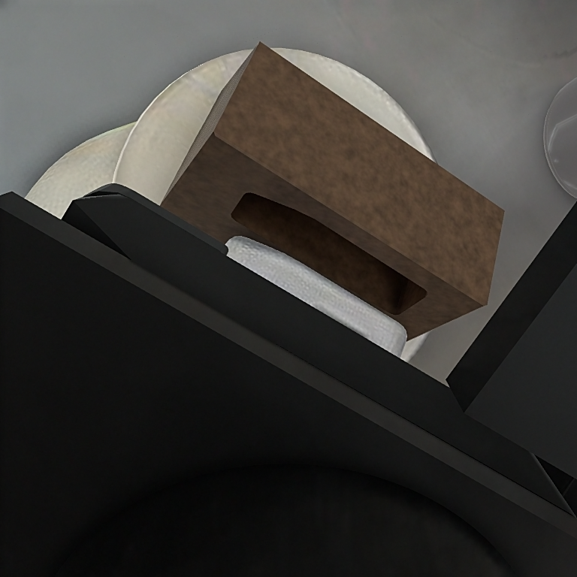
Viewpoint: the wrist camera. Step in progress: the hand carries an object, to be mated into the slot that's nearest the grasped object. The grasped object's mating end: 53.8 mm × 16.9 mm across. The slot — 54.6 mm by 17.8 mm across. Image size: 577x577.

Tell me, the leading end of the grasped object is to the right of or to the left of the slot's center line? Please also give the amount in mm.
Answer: Left, 0.4 mm
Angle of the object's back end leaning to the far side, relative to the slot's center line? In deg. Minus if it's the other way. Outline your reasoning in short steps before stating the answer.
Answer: If it were straight, the object would be seen about 59° from end-on
It's seen about 58° from end-on
Its back end leans 59 - 58 = 1° to the near side, so its leading end points to the far side
Answer: -1
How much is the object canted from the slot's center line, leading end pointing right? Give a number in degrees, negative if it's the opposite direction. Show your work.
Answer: Leading end at x=317, y=289
10 mm back along its center line: x=303, y=319
If it were straight, that would be at x=306, y=320
The difference has a component of 3.2 px left
At about 3.92 px/mm, that's 3.2 / 3.92 = 0.8 mm
Its back end leans asin(0.8 / 10) = 5° that way, so its leading end points right
Answer: +5
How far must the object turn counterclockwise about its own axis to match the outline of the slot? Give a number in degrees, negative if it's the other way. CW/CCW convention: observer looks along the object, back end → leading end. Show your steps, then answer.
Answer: Across its leading end, its midline runs from x=232, y=238 to x=399, y=337
Matched to the slot, that would run from x=236, y=233 to x=393, y=340
So it's rolled about 7° counterclockwise
Answer: -7
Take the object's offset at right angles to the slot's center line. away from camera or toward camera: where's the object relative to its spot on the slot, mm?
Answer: away from camera, 10.0 mm
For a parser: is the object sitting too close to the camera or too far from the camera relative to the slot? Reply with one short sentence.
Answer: It is too far from the camera.
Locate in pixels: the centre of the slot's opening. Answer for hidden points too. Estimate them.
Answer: x=331, y=255
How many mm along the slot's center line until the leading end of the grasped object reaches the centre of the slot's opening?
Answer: 4.8 mm
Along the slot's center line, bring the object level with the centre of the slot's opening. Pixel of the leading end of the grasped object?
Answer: x=322, y=274
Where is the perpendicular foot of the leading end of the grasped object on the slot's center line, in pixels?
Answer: x=326, y=269
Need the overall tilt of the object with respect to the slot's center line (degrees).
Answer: 5°
